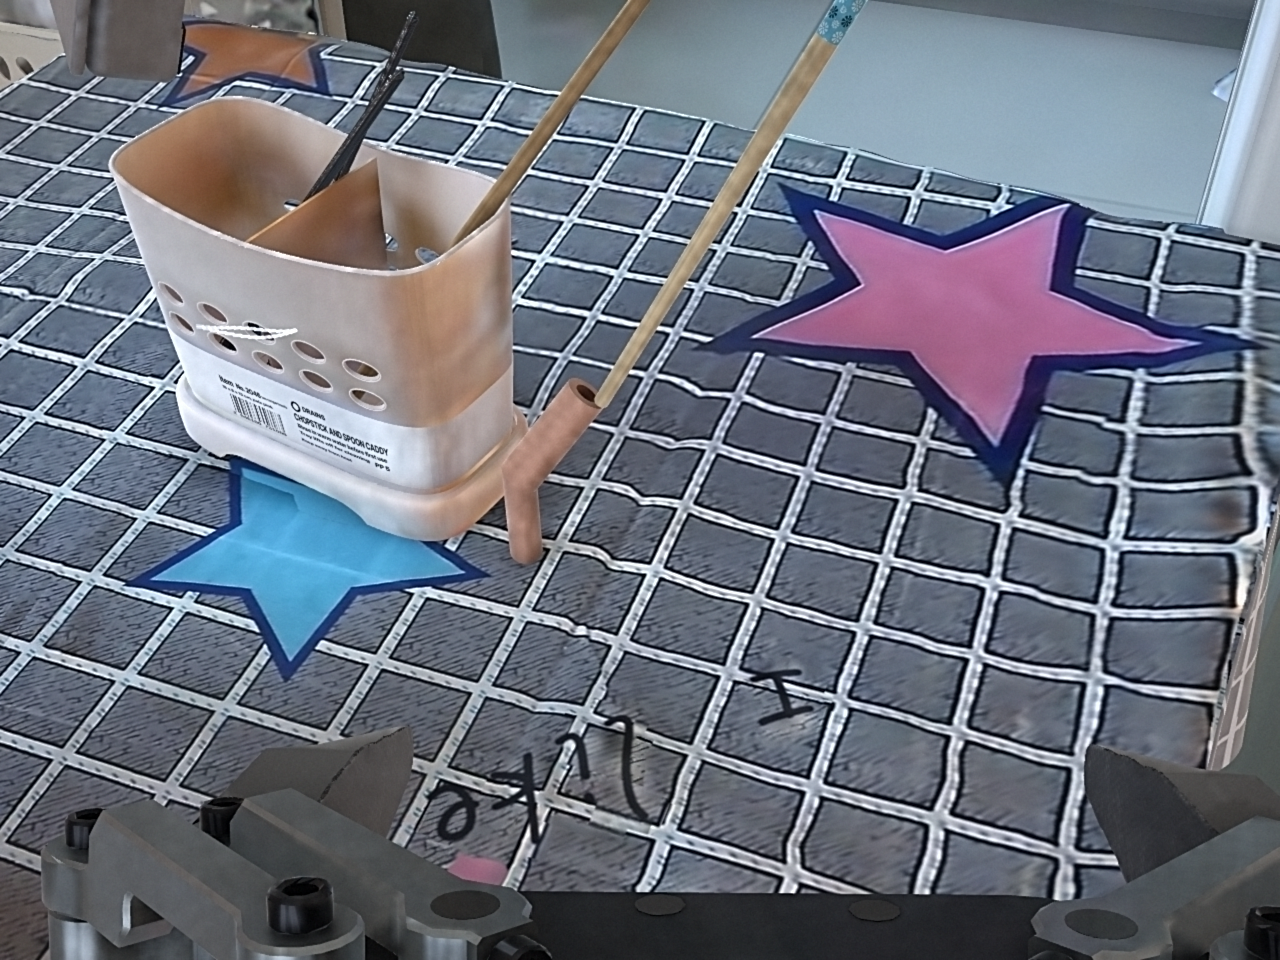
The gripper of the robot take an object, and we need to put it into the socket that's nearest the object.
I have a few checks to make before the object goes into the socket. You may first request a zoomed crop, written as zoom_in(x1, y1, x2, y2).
zoom_in(520, 340, 650, 470)
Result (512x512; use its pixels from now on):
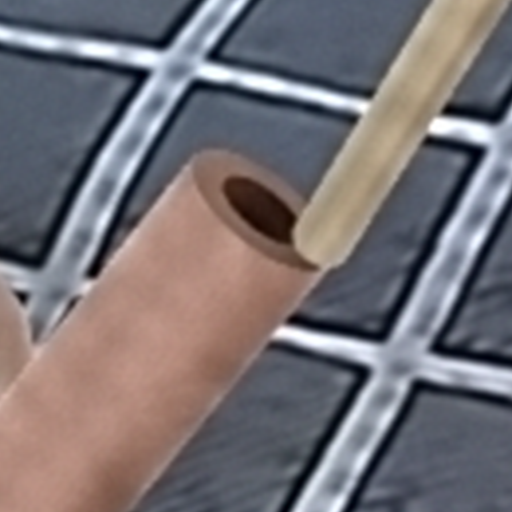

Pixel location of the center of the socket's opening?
[262, 210]

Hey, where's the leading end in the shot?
[314, 252]

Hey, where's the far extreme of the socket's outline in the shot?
[276, 194]

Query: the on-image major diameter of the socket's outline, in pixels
98

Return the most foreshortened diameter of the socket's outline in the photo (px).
41

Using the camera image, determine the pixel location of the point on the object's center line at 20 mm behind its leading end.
[414, 91]

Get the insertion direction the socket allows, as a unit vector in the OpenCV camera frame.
[-0.58, 0.68, 0.44]

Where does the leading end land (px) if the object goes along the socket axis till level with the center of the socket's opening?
[297, 272]

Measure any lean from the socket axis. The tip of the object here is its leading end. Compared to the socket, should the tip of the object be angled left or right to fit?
Left.

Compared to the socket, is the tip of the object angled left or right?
Right.

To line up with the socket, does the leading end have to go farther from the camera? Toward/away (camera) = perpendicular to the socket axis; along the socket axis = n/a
yes

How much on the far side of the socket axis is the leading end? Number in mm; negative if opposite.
-6.1

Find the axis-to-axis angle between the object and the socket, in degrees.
7
